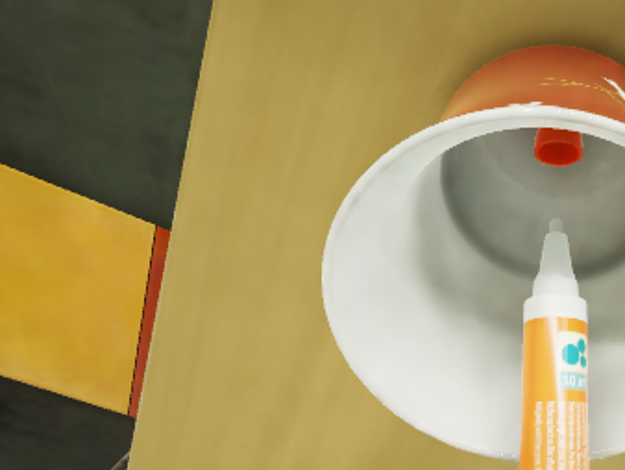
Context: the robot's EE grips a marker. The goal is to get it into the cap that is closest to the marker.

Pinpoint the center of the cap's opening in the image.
[558, 153]

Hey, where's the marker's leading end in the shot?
[556, 220]

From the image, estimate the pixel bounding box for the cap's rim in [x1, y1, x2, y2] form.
[537, 142, 579, 164]

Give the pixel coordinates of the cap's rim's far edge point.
[558, 164]

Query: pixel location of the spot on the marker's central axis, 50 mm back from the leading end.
[554, 402]

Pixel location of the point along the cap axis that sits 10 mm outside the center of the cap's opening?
[558, 182]

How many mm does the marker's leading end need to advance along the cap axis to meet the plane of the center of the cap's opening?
23.5 mm

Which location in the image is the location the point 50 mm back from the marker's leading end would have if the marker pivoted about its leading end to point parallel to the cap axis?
[552, 403]

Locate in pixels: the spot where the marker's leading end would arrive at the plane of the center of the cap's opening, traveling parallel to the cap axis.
[557, 149]

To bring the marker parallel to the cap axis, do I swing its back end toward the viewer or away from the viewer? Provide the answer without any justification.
away

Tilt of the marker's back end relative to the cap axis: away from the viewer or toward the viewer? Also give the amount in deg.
toward, 2°
